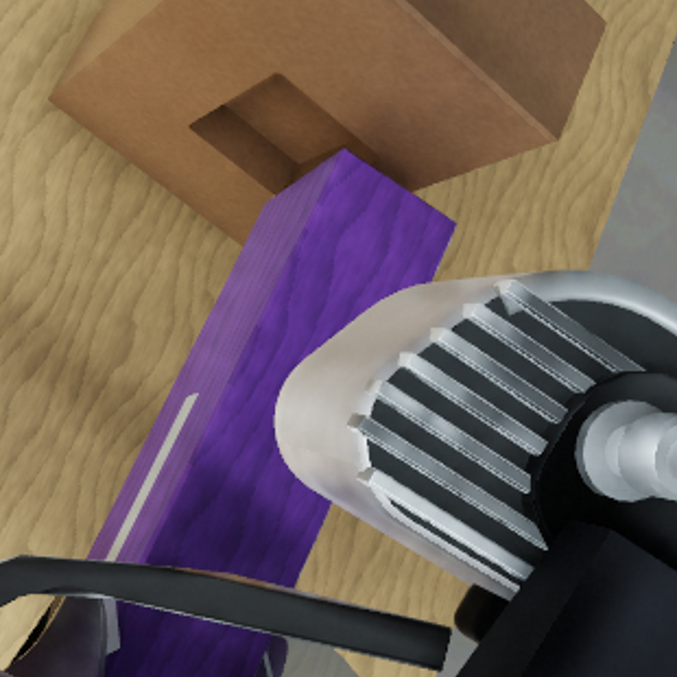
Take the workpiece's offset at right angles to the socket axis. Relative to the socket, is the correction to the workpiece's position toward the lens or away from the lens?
Away from the lens
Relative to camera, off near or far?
Near
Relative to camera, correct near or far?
Far
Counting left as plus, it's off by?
-21.1 mm
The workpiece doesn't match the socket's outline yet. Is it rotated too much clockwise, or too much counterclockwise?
It's rotated too much counterclockwise.
